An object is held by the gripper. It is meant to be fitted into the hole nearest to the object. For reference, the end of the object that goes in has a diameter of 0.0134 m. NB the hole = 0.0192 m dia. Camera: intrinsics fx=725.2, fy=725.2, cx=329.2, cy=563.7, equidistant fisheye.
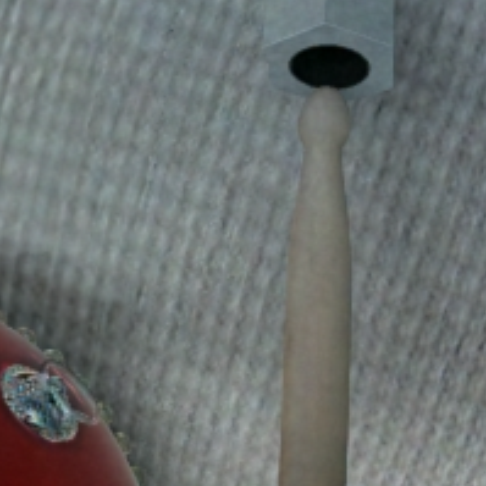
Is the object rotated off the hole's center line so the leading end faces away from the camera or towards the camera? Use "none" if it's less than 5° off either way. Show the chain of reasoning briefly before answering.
If it were straight, the object would be seen about 54° from end-on
It's seen about 55° from end-on
Its tail end leans 55 - 54 = 1° away from the camera, so its leading end points towards the camera
Answer: none
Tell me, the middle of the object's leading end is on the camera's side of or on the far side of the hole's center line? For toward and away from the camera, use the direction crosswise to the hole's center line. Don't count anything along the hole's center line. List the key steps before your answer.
Leading end at (326, 90), hole at (329, 68)
Gap along the axis ≈ 5.2 mm
Pushed straight in, it lands at (327, 75)
Its miss has a component of 7.2 px away from the camera
Scale that way ≈ 2.2 px/mm
Offset = 7.2 / 2.2 = 3.3 mm
Answer: far side
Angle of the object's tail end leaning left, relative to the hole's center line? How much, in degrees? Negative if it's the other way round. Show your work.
Leading end at (326, 90)
50 mm back along its center line: (319, 261)
If it were straight, that would be at (316, 259)
The difference has a component of 3.3 px right
At about 4.27 px/mm, that's 3.3 / 4.27 = 0.8 mm
Its tail end leans asin(0.8 / 50) = 1° that way, so its leading end points left
Answer: -1
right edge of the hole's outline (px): (367, 70)
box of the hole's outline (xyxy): [291, 46, 367, 88]
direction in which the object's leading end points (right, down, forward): [0.03, -1.00, -0.05]
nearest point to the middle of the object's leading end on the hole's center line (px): (328, 83)
